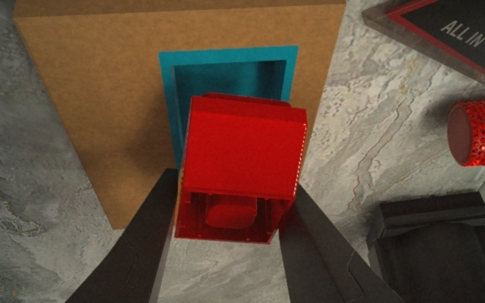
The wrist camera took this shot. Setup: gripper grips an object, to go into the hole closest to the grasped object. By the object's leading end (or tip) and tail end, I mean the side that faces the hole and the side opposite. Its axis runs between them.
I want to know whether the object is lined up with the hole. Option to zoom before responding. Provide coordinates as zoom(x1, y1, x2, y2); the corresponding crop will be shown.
zoom(100, 10, 350, 260)
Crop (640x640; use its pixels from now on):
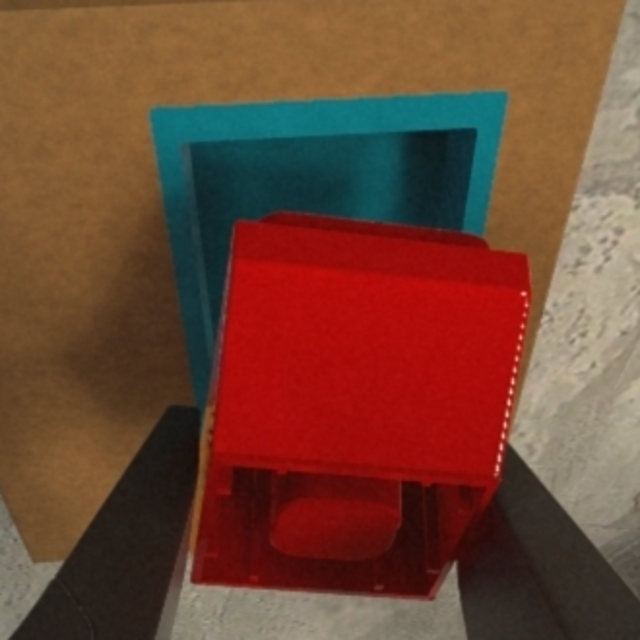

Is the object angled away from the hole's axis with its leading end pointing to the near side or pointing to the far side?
Far side

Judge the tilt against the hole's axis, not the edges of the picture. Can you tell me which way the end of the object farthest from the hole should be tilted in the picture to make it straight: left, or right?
Right

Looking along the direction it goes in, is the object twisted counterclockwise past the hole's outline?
No.

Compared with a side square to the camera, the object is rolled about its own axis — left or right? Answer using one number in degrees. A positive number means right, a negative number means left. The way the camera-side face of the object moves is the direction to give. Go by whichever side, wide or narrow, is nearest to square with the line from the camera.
9

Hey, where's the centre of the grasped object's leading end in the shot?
[335, 368]

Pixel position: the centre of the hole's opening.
[328, 306]

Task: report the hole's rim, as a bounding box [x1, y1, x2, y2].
[179, 127, 478, 435]

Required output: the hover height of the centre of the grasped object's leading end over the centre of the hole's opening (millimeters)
9.7

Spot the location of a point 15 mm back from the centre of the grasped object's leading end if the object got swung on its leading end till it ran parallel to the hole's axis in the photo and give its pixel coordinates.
[346, 472]

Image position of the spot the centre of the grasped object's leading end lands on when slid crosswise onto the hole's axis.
[334, 367]

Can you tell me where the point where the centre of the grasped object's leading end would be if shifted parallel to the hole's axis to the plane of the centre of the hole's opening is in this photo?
[329, 307]
